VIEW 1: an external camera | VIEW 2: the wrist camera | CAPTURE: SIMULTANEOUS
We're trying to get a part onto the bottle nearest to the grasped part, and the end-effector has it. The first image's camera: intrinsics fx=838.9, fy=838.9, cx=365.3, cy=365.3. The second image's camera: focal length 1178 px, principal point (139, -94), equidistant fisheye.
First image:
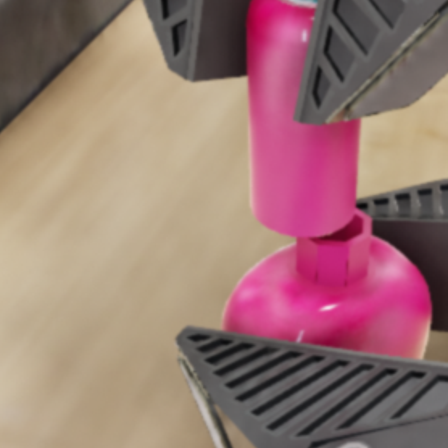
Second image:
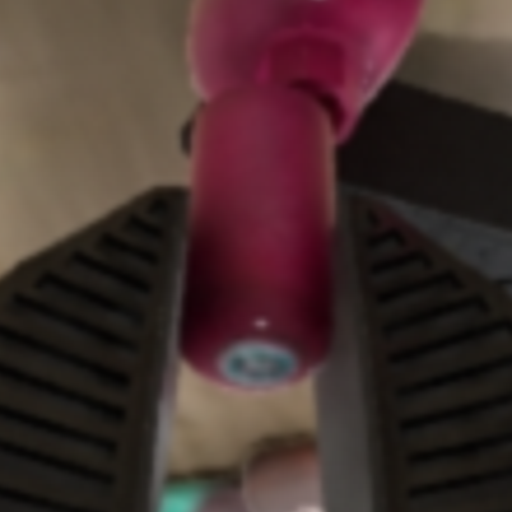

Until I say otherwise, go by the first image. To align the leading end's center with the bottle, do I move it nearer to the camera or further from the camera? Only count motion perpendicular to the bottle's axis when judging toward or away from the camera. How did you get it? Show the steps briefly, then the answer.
The first image: leading end at (303, 208), bottle at (335, 223)
The second image: leading end at (262, 130), bottle at (307, 117)
Let g be the gap along the axis, d the offset away from the first image's camera, and s the offset to the right in the first image
s ≈ -5.5 mm
In the first image it looks 2.3 mm out along the axis: 0.82 g + 0.57 d + 0.01 s = 2.3
In the second image it looks 1.6 mm out along the axis: 0.69 g - 0.66 d - 0.3 s = 1.6
Solving: g = 1.6 mm, d = 1.8 mm
=> nearer

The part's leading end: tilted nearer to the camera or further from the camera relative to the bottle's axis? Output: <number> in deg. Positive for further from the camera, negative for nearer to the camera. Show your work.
Leading end at (303, 208)
30 mm back along its center line: (307, 37)
If it were straight, that would be at (307, 35)
The difference has a component of 1.7 px nearer to the camera
At about 2.84 px/mm, that's 1.7 / 2.84 = 0.6 mm
Its back end leans asin(0.6 / 30) = 1° that way, so its leading end points further from the camera
=> 1

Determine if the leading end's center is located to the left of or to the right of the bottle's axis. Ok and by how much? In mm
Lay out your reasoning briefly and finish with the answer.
Leading end at (303, 208), bottle at (335, 223)
Gap along the axis ≈ 1.6 mm
Pushed straight on, it lands at (303, 216)
Its miss has a component of 32.1 px to the left
Scale that way ≈ 5.79 px/mm
Offset = 32.1 / 5.79 = 5.5 mm
=> 5.5 mm left

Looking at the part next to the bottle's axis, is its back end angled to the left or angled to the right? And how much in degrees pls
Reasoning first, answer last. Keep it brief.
Leading end at (303, 208)
30 mm back along its center line: (307, 37)
If it were straight, that would be at (307, 35)
The difference has a component of 0.0 px to the right
At about 6.83 px/mm, that's 0.0 / 6.83 = 0.0 mm
Its back end leans asin(0.0 / 30) = 0° that way
=> 0°
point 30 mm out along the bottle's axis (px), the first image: (344, 54)
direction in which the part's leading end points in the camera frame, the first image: [-0.07, 0.70, 0.71]
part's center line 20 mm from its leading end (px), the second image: (258, 249)
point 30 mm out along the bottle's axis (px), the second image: (305, 299)
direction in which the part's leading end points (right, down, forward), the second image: [0.10, -0.56, 0.82]
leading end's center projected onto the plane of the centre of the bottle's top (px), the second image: (262, 121)

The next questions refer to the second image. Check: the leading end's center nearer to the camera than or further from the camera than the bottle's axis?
further

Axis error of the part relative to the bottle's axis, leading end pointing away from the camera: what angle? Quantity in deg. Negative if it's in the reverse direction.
-1
